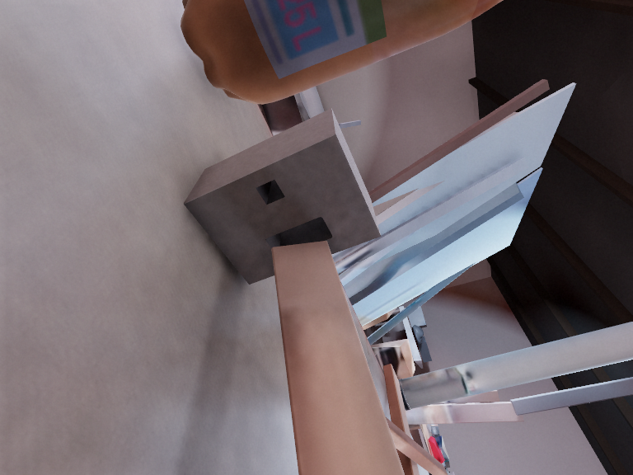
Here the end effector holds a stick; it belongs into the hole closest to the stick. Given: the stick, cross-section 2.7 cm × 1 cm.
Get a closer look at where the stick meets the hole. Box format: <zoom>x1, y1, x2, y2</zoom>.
<zoom>110, 175, 410, 475</zoom>
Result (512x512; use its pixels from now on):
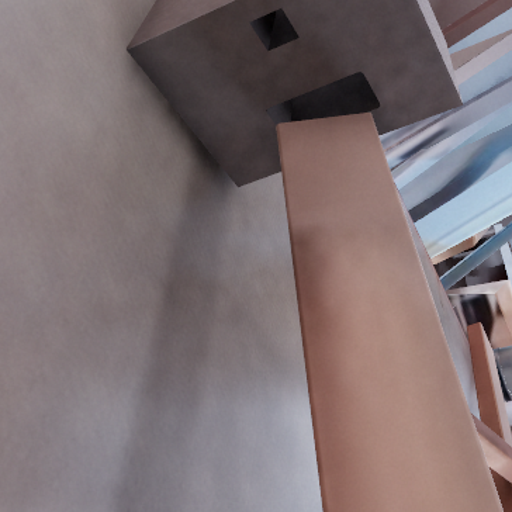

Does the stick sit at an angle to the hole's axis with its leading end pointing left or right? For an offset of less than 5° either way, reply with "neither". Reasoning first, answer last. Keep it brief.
Leading end at x=325, y=131
50 mm back along its center line: x=357, y=278
If it were straight, that would be at x=317, y=277
The difference has a component of 40.1 px right
At about 4.64 px/mm, that's 40.1 / 4.64 = 8.6 mm
Its tail end leans asin(8.6 / 50) = 10° that way, so its leading end points left
Final answer: left

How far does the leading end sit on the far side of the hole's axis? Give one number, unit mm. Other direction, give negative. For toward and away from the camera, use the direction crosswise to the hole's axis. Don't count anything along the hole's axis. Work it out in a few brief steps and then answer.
Leading end at x=325, y=131, hole at x=323, y=108
Gap along the axis ≈ 4.3 mm
Pushed straight in, it lands at x=325, y=122
Its miss has a component of 14.0 px to the far side
Scale that way ≈ 2.78 px/mm
Offset = 14.0 / 2.78 = 5.0 mm
Final answer: 5.0

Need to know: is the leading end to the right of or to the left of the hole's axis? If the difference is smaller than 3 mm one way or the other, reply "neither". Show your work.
Leading end at x=325, y=131, hole at x=323, y=108
Gap along the axis ≈ 4.3 mm
Pushed straight in, it lands at x=325, y=122
Its miss has a component of 3.1 px right
Scale that way ≈ 3.49 px/mm
Offset = 3.1 / 3.49 = 0.9 mm
Final answer: neither

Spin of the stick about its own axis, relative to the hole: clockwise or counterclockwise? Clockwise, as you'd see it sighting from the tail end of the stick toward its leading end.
clockwise

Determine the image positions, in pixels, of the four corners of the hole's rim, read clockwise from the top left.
x=264, y=109, x=361, y=70, x=381, y=106, x=287, y=142

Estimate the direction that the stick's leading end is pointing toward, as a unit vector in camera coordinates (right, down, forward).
[-0.18, -0.60, 0.78]

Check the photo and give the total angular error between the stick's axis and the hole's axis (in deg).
10°
